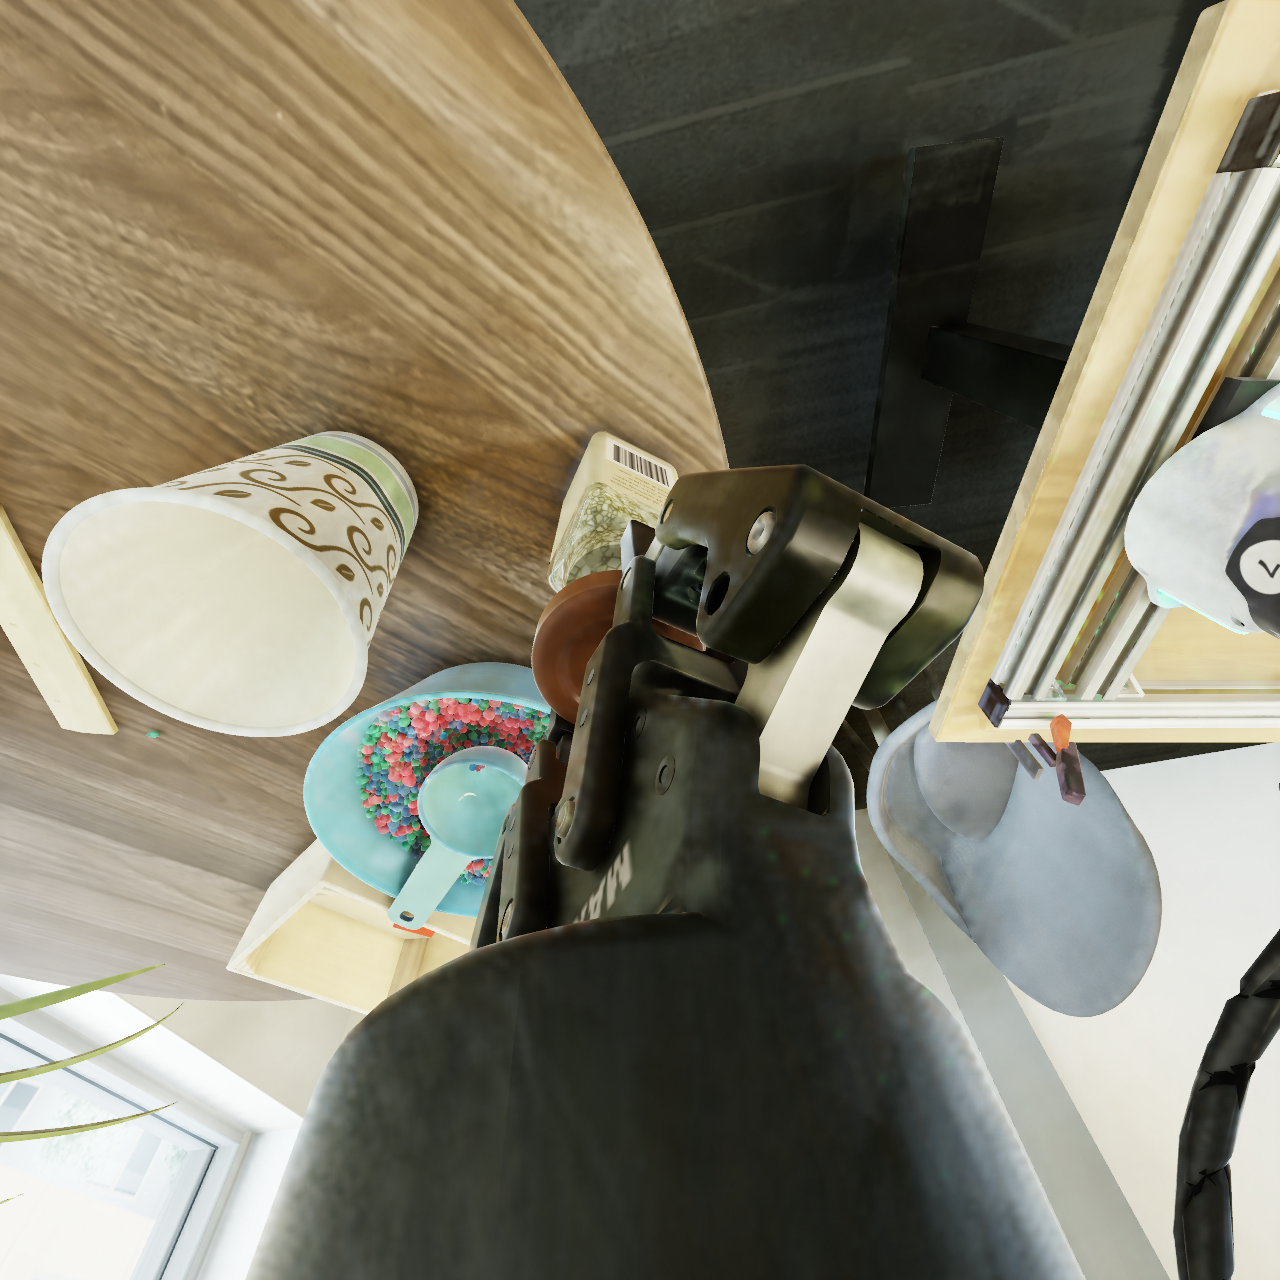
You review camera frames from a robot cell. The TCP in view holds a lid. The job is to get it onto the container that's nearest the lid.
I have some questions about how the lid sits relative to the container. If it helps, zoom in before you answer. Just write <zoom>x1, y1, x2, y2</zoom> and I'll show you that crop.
<zoom>450, 490, 750, 790</zoom>
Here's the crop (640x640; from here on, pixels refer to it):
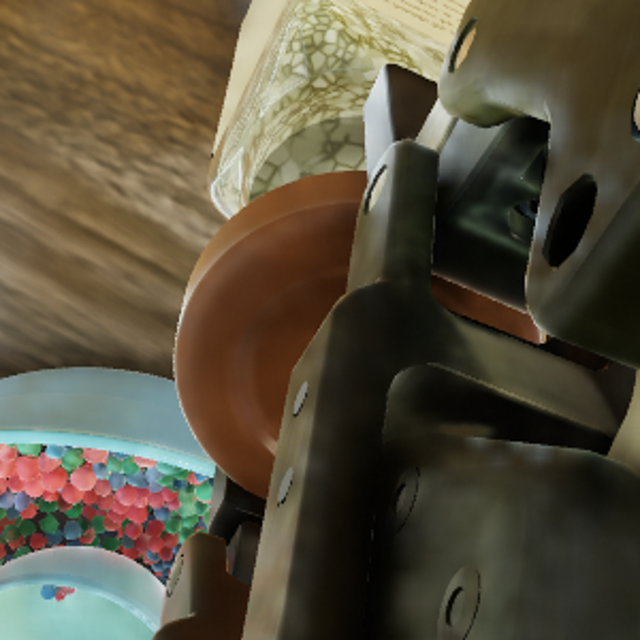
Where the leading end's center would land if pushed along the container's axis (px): [357, 211]
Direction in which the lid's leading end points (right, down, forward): [-0.06, -0.50, 0.87]
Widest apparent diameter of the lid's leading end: 349 px
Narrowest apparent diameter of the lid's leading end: 303 px
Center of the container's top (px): [359, 224]
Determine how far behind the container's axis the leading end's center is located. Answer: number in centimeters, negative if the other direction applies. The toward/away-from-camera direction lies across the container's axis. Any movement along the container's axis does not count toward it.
-0.21
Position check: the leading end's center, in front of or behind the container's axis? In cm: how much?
In front, 0.21 cm
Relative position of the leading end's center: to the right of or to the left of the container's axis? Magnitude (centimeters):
Left, 0.04 cm
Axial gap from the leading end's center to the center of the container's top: 3.11 cm
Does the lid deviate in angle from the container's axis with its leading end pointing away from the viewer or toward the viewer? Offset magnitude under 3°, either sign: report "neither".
Away
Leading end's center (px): [357, 331]
